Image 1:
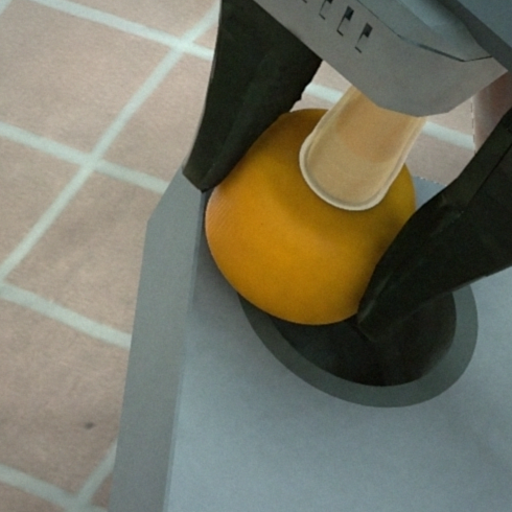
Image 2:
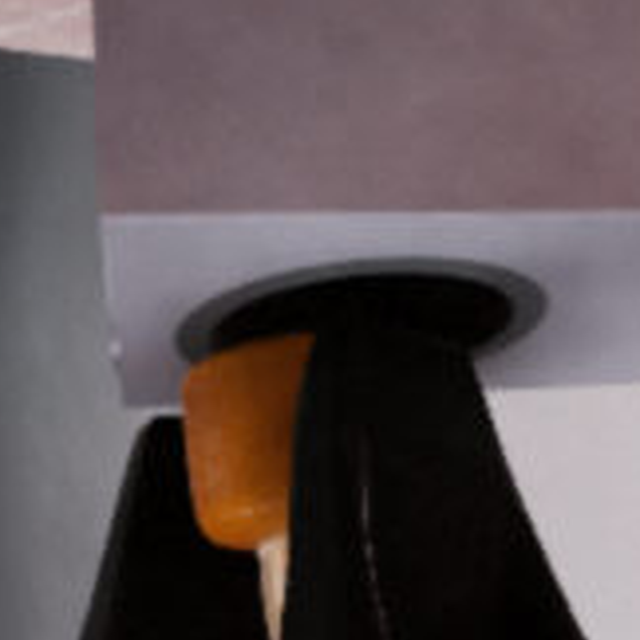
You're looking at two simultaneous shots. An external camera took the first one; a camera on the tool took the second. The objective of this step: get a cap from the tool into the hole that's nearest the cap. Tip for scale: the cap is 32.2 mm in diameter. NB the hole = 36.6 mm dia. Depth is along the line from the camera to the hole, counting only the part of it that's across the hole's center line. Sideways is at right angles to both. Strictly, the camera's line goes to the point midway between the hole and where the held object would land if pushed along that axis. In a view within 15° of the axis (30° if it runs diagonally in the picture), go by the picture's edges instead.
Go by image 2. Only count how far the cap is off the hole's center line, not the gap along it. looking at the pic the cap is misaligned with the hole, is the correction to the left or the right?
to the right

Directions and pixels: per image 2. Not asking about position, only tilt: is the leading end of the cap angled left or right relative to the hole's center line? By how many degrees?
1° left

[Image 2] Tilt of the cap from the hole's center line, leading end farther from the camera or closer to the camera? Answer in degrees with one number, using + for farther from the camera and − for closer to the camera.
1

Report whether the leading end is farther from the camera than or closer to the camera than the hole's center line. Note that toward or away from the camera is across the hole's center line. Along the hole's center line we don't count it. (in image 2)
farther

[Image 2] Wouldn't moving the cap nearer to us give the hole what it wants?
Yes
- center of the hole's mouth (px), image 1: (357, 292)
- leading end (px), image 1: (292, 243)
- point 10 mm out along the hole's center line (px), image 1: (380, 260)
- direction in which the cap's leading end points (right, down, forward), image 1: [-0.35, 0.55, 0.76]
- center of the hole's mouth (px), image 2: (362, 332)
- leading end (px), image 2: (305, 373)
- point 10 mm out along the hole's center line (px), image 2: (371, 411)
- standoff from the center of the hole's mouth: 1 mm
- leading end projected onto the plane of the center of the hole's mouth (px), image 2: (305, 366)
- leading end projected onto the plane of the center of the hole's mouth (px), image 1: (290, 246)

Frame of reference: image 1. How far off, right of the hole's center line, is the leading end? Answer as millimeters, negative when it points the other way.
-14
